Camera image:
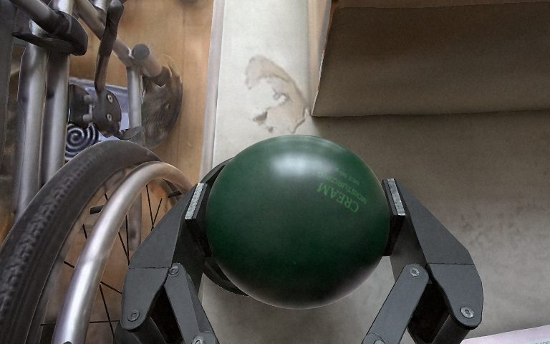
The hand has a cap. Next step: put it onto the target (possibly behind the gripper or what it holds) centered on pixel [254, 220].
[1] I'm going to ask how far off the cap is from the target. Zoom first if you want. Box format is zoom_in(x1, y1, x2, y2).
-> zoom_in(100, 14, 430, 344)
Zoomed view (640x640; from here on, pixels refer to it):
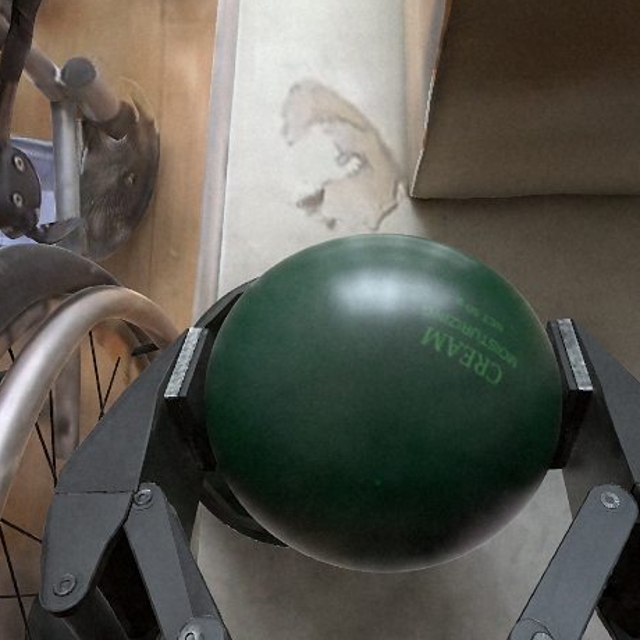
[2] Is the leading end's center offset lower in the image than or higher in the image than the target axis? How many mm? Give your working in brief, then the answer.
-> Leading end at [379, 402], target at [299, 400]
Gap along the axis ≈ 25.8 mm
Pushed straight on, it lands at [378, 406]
Its miss has a component of 6.1 px down in the image
Scale that way ≈ 3.88 px/mm
Offset = 6.1 / 3.88 = 1.6 mm
=> lower, 1.6 mm
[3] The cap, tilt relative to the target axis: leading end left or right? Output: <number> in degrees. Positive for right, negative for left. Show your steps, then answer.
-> Leading end at [379, 402]
20 mm back along its center line: [377, 452]
If it were straight, that would be at [380, 397]
The difference has a component of 3.2 px left
At about 5.34 px/mm, that's 3.2 / 5.34 = 0.6 mm
Its tail end leans asin(0.6 / 20) = 2° that way, so its leading end points right
=> 2
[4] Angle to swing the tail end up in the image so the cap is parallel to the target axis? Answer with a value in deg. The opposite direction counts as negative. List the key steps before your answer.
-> Leading end at [379, 402]
20 mm back along its center line: [377, 452]
If it were straight, that would be at [380, 397]
The difference has a component of 55.5 px down in the image
At about 5.43 px/mm, that's 55.5 / 5.43 = 10.2 mm
Its tail end leans asin(10.2 / 20) = 31° that way, so its leading end points up in the image
=> 31
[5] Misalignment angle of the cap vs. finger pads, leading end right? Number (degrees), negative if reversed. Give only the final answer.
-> 0
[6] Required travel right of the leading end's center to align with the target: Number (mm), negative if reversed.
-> -20.9
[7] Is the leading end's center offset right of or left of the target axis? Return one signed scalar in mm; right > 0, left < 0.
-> 20.9
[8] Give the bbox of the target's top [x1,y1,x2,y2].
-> [169, 273, 431, 539]
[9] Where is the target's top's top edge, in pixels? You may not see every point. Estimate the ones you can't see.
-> [300, 271]
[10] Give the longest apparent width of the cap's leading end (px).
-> 349 px
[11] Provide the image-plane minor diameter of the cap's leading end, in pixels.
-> 310 px
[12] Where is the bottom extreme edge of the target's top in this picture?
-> [297, 541]
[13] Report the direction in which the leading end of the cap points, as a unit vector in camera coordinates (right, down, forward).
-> [0.08, -0.33, 0.94]
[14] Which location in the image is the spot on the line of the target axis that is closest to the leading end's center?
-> [285, 395]
